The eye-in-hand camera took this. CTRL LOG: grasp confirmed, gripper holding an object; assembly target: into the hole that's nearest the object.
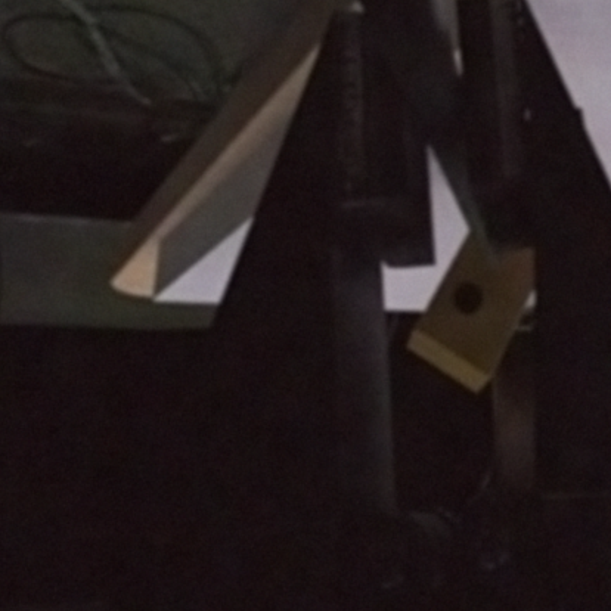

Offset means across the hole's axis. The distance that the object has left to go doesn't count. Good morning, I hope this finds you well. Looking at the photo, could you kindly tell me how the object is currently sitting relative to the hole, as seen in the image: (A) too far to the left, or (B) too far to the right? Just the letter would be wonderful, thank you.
B

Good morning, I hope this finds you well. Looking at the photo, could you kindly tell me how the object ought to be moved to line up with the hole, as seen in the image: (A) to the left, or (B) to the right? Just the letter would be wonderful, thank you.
A

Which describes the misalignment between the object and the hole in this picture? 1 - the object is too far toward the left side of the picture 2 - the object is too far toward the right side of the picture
2

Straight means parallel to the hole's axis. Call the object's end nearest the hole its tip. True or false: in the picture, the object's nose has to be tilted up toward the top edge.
False

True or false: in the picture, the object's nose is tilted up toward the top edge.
True

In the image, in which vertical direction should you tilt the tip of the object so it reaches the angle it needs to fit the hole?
Down

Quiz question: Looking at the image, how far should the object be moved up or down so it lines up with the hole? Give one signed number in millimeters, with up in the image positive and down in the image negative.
-7.2 mm

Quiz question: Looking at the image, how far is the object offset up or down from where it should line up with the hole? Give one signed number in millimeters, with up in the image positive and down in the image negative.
+7.2 mm

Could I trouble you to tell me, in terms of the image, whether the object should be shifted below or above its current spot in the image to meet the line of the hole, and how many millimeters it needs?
Below, 7.2 mm

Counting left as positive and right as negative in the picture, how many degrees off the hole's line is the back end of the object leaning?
10.3°

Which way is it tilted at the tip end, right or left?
right
